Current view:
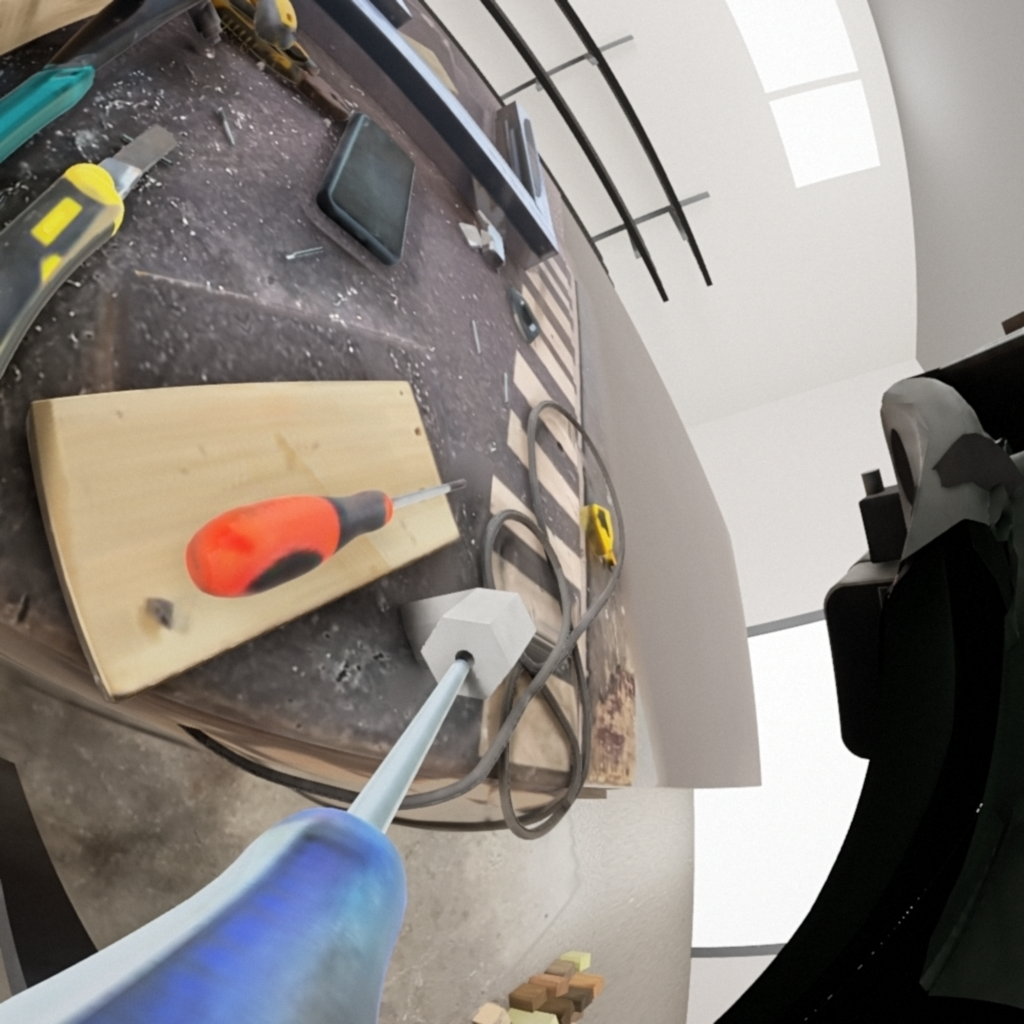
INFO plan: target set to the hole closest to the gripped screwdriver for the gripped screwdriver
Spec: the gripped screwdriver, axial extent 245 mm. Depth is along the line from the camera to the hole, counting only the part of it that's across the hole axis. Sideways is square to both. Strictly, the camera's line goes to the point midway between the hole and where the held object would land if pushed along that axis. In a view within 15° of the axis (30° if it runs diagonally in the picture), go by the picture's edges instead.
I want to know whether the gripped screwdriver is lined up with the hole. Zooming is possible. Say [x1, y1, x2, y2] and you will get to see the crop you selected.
[400, 630, 500, 730]
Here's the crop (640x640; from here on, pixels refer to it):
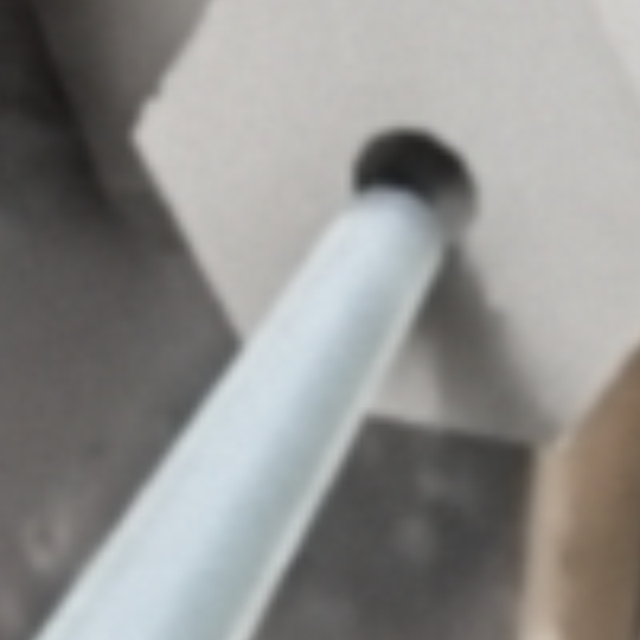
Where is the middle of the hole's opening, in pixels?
(415, 188)
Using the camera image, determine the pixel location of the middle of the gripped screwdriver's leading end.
(390, 235)
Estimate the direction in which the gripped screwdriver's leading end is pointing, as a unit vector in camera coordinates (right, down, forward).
[0.03, 0.06, 1.00]
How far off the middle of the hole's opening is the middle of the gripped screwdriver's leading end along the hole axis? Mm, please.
3.3 mm
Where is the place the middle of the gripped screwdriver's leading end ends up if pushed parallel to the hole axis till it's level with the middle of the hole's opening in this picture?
(408, 215)
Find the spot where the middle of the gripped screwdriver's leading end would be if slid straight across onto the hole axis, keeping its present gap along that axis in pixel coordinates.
(397, 208)
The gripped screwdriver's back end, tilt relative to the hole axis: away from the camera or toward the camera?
Toward
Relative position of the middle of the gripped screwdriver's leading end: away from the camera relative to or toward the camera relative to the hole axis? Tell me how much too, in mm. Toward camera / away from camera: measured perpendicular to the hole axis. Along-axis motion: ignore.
1.9 mm away
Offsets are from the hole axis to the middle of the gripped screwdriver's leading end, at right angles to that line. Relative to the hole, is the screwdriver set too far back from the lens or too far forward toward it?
Too far back from the lens, 1.9 mm.
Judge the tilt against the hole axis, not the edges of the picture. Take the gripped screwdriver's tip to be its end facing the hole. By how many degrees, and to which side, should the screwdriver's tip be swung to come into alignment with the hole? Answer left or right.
4 degrees, right
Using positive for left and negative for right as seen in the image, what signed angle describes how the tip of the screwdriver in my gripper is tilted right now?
4°
